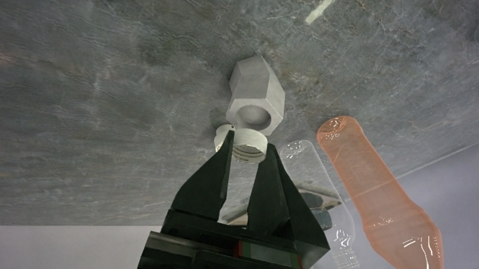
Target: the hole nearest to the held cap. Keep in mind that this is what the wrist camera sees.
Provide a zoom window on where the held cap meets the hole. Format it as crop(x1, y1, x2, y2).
crop(200, 80, 300, 180)
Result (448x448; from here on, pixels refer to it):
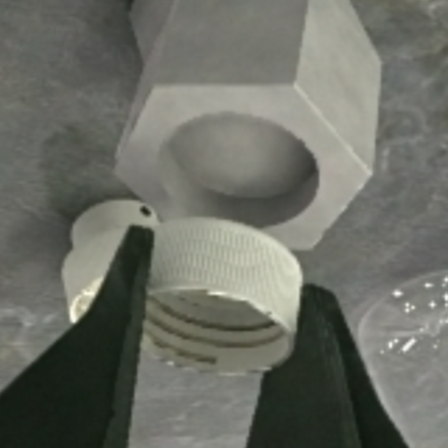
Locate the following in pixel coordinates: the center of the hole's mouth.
[236, 174]
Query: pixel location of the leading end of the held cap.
[217, 262]
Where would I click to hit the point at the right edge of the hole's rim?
[317, 190]
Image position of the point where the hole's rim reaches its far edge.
[225, 226]
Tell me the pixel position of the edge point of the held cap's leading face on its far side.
[208, 302]
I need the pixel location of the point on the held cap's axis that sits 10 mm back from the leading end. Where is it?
[207, 312]
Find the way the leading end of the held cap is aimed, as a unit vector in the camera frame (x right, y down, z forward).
[0.18, -0.83, 0.53]
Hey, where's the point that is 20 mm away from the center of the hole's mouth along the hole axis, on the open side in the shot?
[219, 255]
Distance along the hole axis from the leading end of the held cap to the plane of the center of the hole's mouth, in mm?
21.6 mm
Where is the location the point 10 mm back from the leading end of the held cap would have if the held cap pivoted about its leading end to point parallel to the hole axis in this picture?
[207, 308]
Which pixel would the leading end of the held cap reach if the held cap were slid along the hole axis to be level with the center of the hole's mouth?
[235, 174]
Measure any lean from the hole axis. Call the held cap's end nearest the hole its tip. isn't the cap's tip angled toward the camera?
yes
